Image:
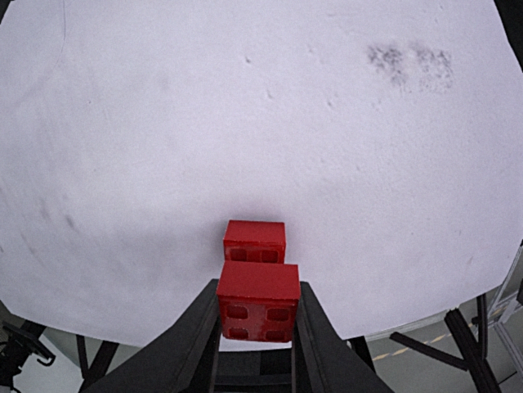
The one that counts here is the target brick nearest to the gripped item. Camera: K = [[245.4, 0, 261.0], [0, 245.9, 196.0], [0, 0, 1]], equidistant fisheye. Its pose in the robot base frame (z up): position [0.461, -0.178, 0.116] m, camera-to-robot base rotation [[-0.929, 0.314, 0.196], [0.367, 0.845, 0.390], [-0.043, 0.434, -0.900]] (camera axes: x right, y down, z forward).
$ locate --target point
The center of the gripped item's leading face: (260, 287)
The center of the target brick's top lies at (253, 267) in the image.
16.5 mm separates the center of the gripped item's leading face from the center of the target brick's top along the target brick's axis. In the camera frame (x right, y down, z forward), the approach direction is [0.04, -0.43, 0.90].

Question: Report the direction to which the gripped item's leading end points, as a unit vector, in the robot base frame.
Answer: [-0.02, -0.01, -1.00]
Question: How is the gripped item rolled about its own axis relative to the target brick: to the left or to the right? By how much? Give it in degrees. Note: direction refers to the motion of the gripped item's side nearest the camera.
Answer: 0°
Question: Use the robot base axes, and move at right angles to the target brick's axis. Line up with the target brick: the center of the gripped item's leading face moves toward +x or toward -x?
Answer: +x
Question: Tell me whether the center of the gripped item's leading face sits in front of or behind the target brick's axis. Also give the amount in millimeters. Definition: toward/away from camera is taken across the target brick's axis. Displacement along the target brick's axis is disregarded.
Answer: 3.2 mm in front
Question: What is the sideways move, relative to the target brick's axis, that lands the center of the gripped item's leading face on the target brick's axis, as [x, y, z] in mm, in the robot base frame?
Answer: [4.9, 1.2, 0.0]
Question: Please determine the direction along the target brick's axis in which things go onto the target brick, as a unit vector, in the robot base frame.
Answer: [0.00, 0.00, -1.00]
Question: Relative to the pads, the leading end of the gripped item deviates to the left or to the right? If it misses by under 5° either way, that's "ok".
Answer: ok
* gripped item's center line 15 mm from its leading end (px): (258, 313)
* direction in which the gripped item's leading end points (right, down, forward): [0.06, -0.45, 0.89]
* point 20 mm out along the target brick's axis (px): (250, 296)
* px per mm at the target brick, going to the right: 1.9
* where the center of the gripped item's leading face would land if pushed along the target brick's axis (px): (261, 263)
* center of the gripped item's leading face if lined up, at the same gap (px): (251, 291)
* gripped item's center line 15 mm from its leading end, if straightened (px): (258, 313)
